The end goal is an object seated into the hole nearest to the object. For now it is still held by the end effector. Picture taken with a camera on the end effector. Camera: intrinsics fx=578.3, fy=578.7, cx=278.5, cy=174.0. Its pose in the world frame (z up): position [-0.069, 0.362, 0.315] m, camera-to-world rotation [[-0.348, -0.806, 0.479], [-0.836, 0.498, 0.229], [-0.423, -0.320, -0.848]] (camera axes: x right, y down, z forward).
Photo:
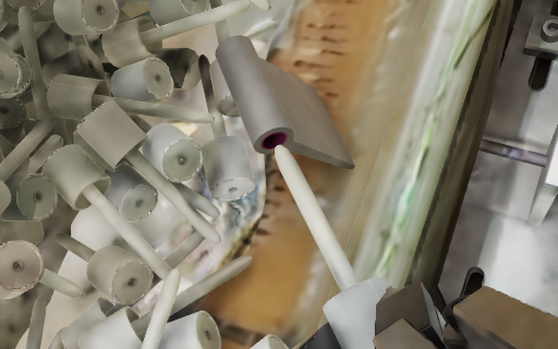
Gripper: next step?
Swing the object's back end 3° left and 3° closer to the camera, pivoting on its leading end. Shift the object 6 mm farther from the camera. Then slide it straight in.
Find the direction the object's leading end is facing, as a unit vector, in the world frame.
[1.00, 0.04, 0.06]
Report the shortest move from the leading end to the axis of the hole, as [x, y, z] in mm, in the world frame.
[0.0, 1.9, -5.7]
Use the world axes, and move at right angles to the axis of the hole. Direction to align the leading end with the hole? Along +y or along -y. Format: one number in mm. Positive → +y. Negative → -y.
2
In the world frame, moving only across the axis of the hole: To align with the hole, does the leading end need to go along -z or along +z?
-z
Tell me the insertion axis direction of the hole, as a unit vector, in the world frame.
[1.00, 0.00, 0.00]
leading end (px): (277, 146)
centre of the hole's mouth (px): (274, 140)
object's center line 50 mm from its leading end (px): (349, 284)
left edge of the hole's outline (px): (263, 145)
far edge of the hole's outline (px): (276, 146)
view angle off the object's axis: 62°
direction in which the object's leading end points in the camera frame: [-0.40, -0.81, 0.43]
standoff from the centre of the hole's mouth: 6 mm
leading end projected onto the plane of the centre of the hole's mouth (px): (271, 131)
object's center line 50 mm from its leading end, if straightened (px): (340, 286)
